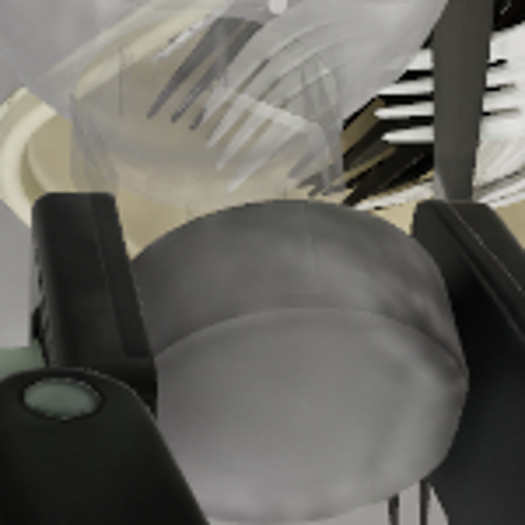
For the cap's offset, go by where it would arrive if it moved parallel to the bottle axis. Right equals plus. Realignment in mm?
-5 mm
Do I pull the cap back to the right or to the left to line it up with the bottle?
left
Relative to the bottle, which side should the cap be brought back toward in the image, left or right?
Left
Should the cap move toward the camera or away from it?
toward
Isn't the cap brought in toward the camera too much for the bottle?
No
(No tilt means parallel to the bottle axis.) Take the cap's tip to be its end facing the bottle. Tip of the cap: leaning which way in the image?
Left
